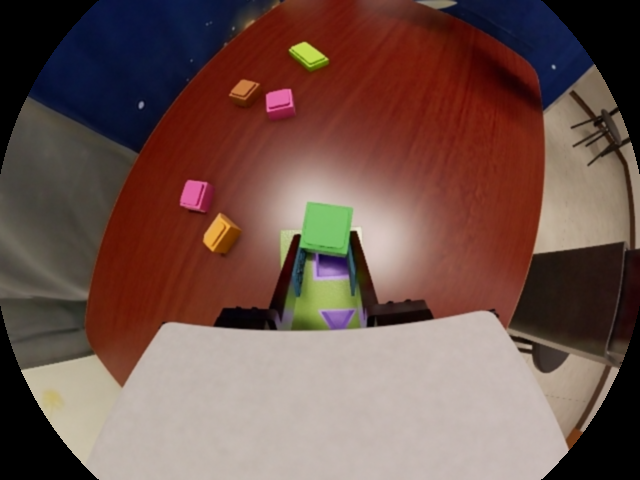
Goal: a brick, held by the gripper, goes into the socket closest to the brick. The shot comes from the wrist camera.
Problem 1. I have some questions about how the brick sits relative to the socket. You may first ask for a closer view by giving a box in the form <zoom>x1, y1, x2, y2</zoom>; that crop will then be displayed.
<zoom>250, 180, 400, 330</zoom>
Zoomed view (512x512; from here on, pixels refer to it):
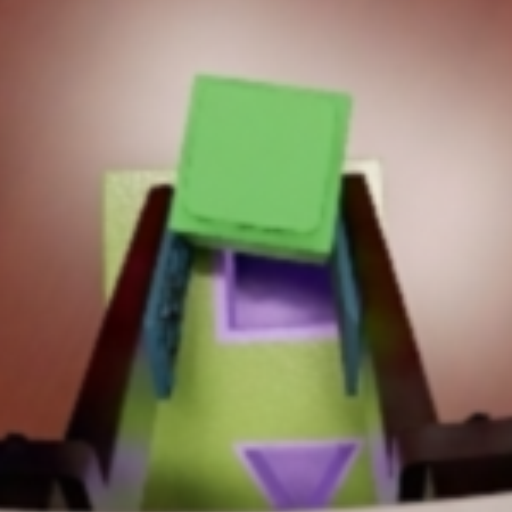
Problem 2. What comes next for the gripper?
Turn the brick 11° anticlockwise, as seen from its upper end. Shift the brick 5 mm to the right and 17 mm toward the bottom of the picture. Then slide it straight in.
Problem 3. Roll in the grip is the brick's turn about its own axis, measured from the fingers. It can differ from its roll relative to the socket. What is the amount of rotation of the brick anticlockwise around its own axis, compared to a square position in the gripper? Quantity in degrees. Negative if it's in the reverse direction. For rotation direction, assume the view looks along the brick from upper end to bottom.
-12
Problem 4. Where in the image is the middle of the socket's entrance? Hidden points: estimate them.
(291, 261)
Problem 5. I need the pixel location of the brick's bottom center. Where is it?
(269, 190)
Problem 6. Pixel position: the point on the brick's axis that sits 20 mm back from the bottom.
(265, 176)
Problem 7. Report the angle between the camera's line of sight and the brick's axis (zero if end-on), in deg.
9
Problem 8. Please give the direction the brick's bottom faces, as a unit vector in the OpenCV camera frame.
[0.08, 0.13, 0.99]
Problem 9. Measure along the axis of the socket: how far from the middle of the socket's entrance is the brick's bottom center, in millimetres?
Hard to tell when looking along the axis: probably 0 to 5 mm. A side view would help.
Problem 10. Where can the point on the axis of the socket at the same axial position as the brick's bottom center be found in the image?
(291, 260)
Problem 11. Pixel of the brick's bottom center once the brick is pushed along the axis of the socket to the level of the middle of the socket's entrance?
(269, 191)
